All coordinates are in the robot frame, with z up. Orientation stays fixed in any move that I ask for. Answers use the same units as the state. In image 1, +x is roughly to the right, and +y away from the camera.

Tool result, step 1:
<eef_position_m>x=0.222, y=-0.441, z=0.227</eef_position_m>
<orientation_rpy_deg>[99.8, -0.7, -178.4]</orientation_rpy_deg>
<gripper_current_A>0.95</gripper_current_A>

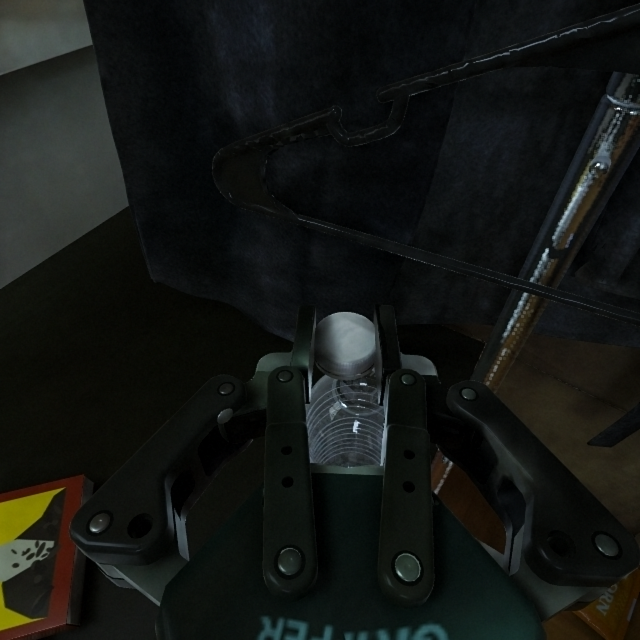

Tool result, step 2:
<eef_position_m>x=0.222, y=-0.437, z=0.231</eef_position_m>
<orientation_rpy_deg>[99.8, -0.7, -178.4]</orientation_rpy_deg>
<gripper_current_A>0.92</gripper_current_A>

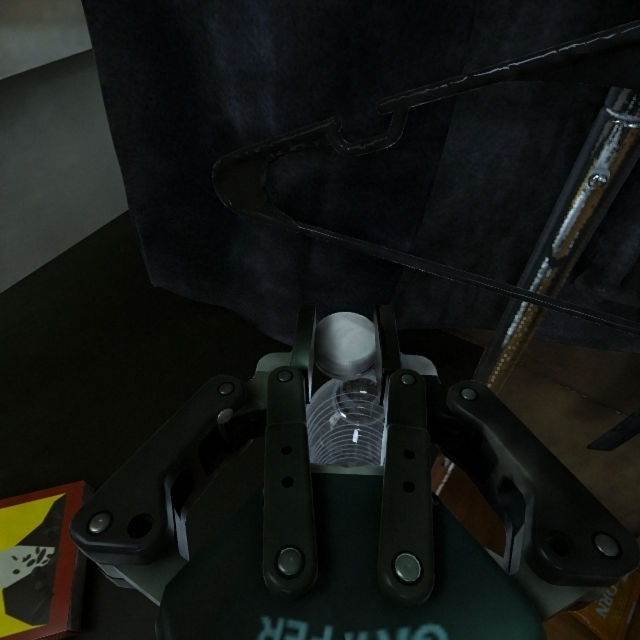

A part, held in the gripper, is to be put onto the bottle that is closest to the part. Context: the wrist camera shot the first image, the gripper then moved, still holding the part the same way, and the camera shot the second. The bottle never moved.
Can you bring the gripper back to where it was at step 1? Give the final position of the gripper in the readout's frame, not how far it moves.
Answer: x=0.222, y=-0.441, z=0.227

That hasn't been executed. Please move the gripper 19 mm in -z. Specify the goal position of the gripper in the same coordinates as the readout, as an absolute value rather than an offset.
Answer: x=0.222, y=-0.437, z=0.212
